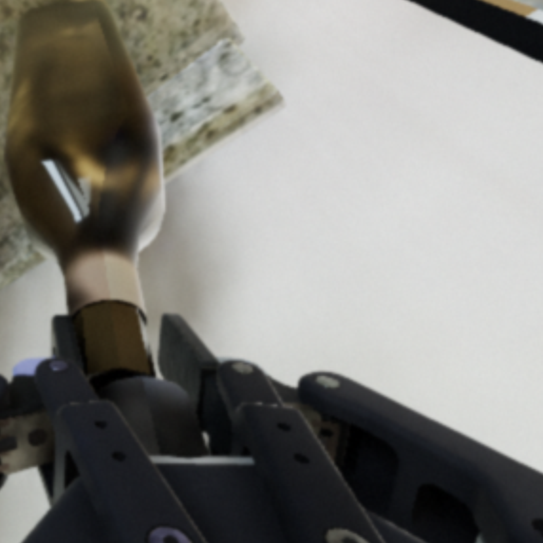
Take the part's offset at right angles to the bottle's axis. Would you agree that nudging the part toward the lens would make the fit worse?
Yes
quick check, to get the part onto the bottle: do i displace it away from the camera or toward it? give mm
away from the camera, 4 mm
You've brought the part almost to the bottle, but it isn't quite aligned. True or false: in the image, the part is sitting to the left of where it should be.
False
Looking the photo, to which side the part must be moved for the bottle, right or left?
Left
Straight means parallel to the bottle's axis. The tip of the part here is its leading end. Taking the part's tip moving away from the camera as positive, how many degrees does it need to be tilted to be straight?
-5°
